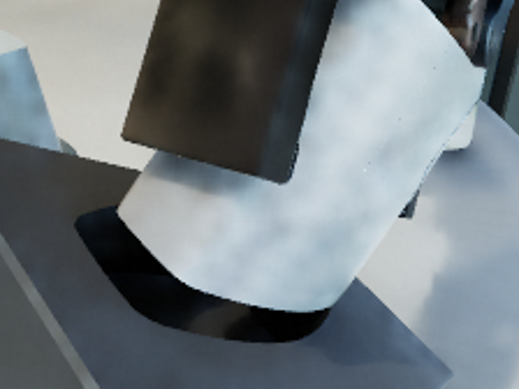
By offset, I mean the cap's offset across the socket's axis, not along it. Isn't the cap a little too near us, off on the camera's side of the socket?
No
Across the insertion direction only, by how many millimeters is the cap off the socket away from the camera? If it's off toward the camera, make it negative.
+1.7 mm
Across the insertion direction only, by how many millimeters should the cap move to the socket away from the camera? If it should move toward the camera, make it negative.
-1.7 mm
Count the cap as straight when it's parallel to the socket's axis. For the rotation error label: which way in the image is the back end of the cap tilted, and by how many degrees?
Left, 3°
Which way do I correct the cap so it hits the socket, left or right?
left
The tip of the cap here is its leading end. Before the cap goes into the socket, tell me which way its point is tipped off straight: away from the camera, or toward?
Toward
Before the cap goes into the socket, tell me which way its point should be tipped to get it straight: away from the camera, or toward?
Away
